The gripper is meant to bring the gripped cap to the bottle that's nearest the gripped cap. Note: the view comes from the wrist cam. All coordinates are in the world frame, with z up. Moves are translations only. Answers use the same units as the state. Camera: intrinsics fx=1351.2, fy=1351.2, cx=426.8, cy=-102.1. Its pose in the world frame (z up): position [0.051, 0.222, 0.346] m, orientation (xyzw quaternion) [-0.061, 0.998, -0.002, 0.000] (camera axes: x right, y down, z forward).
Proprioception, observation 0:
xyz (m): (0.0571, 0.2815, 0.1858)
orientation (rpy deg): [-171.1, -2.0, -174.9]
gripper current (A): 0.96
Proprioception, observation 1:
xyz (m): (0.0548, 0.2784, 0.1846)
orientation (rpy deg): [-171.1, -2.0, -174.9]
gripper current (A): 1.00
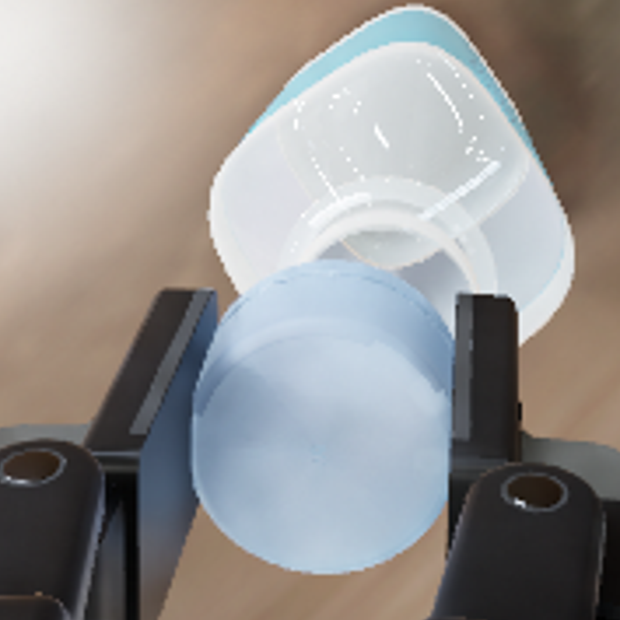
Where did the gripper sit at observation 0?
(0.0571, 0.2815, 0.1858)
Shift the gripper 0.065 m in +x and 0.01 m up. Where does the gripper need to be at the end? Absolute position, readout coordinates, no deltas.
(0.1198, 0.2784, 0.1946)
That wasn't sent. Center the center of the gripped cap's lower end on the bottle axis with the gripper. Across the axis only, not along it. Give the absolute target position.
(0.0498, 0.2763, 0.1846)
